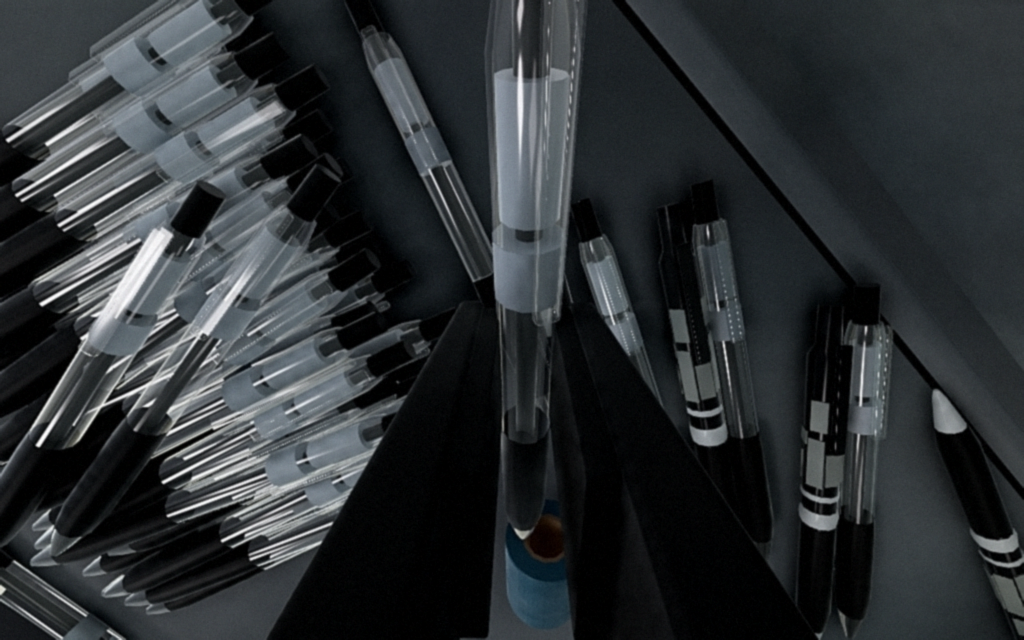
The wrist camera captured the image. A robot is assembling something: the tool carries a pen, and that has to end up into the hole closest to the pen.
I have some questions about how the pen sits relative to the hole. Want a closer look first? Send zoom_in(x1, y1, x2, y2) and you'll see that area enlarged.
zoom_in(450, 410, 620, 580)
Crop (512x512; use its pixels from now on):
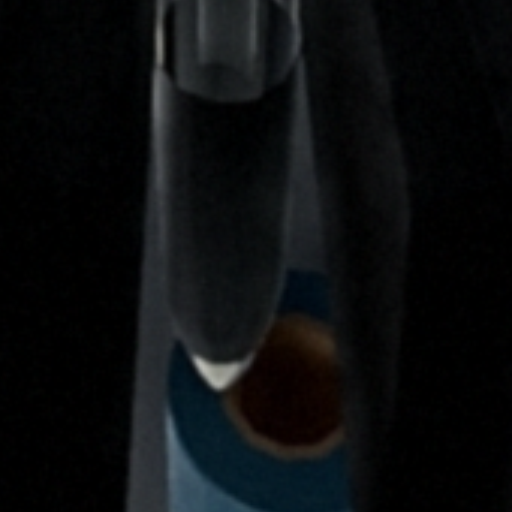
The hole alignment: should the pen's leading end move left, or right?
right
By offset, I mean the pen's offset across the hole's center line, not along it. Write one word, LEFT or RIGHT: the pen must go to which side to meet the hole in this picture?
RIGHT
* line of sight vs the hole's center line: 27.7°
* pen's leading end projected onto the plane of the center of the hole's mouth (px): (220, 385)
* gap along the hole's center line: 1.6 mm
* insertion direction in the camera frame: [0.01, 0.82, 0.58]
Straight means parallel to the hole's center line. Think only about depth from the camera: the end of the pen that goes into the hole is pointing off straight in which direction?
Away from the camera
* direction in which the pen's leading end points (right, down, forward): [0.01, 0.75, 0.66]
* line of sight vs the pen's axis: 21.8°
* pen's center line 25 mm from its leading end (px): (223, 257)
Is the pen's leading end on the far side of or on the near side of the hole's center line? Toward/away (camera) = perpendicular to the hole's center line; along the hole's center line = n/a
near side
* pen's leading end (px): (220, 377)
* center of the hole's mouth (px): (292, 383)
